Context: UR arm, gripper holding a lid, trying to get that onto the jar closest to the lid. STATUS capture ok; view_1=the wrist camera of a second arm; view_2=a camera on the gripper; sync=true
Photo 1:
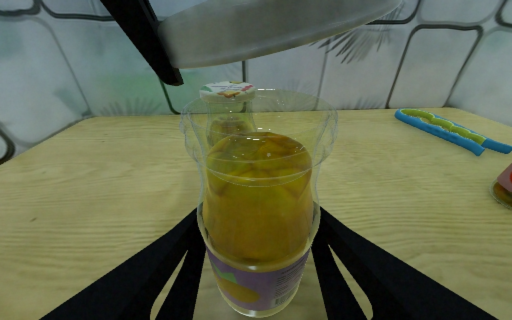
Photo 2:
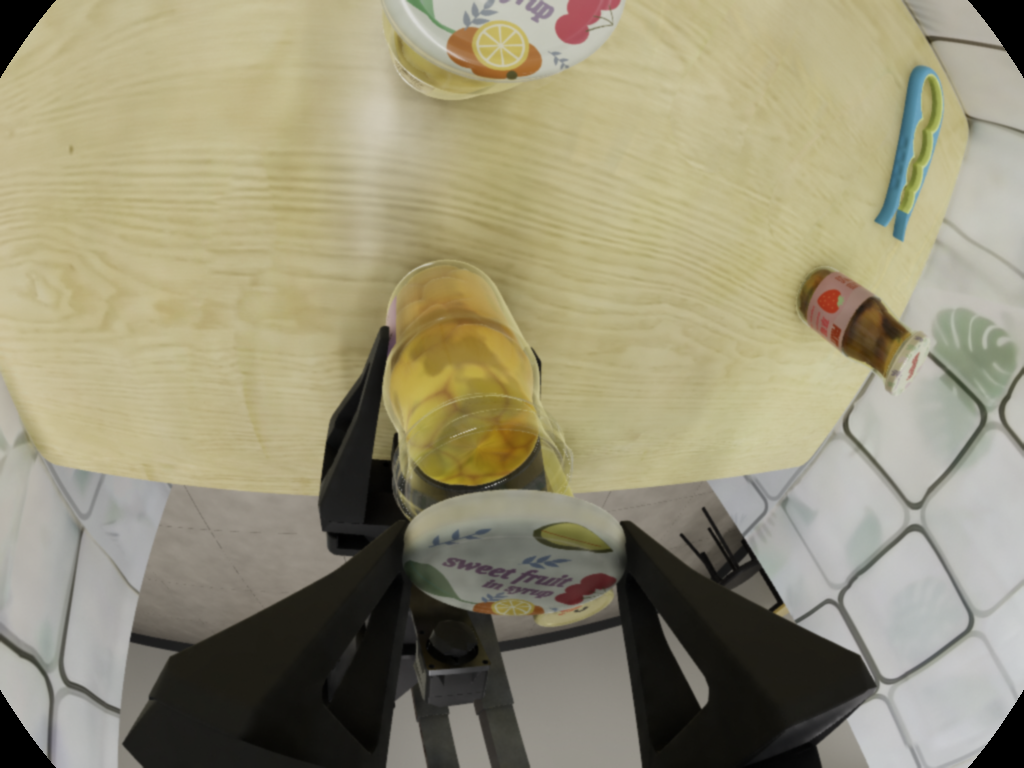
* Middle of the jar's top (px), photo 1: (258, 103)
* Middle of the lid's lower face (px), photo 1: (271, 32)
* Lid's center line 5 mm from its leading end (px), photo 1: (268, 10)
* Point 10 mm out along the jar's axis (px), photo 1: (259, 73)
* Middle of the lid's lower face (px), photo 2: (514, 552)
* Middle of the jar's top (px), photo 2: (488, 493)
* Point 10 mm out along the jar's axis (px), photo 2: (495, 520)
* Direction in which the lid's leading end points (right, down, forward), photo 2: [0.01, -0.62, 0.78]
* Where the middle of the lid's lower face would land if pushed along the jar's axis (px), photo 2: (498, 494)
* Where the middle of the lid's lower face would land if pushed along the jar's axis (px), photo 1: (268, 104)
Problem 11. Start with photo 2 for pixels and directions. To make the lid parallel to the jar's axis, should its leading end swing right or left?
Left
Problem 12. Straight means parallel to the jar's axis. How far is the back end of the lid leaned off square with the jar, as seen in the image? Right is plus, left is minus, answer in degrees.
-14.2°
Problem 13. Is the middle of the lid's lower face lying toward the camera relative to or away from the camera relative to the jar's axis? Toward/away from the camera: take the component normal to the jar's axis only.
Away
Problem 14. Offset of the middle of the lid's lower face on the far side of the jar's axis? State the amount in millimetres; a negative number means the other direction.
1.9
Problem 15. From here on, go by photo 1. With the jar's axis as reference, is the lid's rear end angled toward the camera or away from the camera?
Toward
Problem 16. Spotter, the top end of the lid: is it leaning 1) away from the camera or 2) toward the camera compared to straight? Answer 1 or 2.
2
